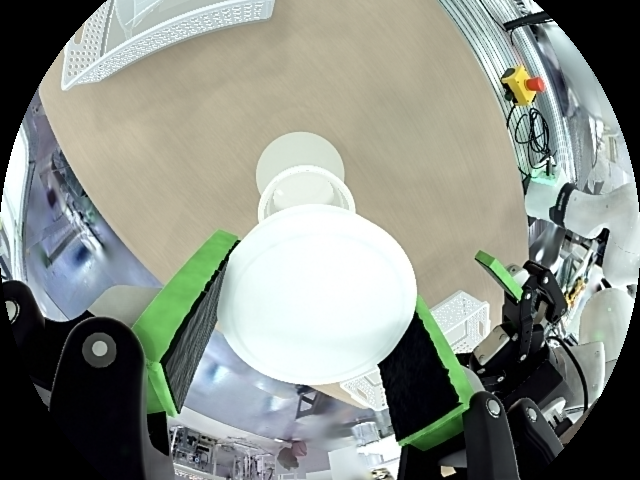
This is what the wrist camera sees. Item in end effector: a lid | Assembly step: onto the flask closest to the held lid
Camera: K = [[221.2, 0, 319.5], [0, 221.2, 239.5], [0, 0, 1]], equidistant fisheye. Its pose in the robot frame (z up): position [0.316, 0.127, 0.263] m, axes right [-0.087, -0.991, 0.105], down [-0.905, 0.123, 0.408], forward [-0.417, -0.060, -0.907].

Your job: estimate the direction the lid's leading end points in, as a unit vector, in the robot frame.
[-0.16, 0.01, -0.99]
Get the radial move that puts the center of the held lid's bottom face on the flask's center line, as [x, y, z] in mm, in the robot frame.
[10.3, -0.7, 0.0]
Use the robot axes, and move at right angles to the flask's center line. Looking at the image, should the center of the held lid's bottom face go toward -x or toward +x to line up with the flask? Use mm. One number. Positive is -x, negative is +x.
-10.3
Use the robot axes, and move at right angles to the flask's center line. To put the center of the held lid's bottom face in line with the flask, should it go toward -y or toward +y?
-y
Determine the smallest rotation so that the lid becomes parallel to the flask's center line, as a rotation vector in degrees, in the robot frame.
[0, -9, 0]
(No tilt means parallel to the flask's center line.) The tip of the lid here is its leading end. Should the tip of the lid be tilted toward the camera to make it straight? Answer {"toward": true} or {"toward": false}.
{"toward": true}
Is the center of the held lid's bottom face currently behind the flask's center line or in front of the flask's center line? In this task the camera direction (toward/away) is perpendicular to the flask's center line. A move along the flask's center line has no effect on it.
behind
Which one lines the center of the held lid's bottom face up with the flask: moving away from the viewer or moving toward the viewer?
toward
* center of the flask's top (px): [306, 218]
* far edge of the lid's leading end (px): [324, 348]
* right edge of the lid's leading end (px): [393, 274]
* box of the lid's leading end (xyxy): [232, 203, 393, 349]
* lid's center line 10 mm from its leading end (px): [317, 304]
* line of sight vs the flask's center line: 18.9 degrees
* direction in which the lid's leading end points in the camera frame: [-0.10, -0.25, 0.96]
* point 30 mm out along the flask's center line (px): [311, 247]
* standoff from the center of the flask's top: 39.5 mm
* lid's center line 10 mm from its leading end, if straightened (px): [317, 308]
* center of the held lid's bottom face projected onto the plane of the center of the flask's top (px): [307, 239]
